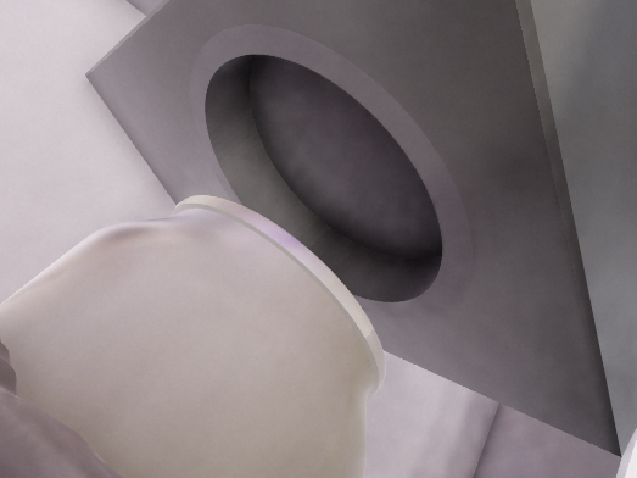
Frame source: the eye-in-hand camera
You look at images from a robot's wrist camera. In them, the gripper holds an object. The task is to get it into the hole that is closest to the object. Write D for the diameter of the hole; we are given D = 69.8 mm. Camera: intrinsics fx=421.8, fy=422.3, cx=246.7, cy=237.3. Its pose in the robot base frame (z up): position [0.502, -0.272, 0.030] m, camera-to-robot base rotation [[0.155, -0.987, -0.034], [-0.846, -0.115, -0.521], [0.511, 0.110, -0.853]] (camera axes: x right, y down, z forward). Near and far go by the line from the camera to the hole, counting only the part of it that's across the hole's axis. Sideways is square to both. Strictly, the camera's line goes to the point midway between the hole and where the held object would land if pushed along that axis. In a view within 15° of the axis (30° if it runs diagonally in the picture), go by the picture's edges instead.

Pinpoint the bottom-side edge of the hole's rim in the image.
(407, 300)
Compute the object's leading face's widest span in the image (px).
270
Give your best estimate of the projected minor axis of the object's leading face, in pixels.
103
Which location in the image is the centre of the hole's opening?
(304, 194)
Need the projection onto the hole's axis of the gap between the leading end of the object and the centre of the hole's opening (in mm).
25.4
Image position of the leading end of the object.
(269, 298)
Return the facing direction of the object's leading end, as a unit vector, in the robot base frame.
[0.71, -0.70, -0.10]
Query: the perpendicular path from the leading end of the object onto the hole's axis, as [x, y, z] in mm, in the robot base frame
[5.5, 5.7, -9.0]
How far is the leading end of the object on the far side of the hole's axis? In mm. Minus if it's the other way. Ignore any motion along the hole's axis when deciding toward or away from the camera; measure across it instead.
-3.9
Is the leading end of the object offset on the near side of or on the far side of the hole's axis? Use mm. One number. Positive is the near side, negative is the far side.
3.9
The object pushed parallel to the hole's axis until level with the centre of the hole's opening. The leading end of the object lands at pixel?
(343, 223)
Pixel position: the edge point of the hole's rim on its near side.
(372, 114)
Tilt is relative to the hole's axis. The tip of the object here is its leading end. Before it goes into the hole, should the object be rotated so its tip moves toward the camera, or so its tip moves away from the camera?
It should be rotated so its tip moves toward the camera.
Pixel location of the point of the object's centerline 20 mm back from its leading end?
(204, 370)
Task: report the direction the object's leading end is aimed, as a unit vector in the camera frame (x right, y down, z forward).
[0.65, -0.63, 0.43]
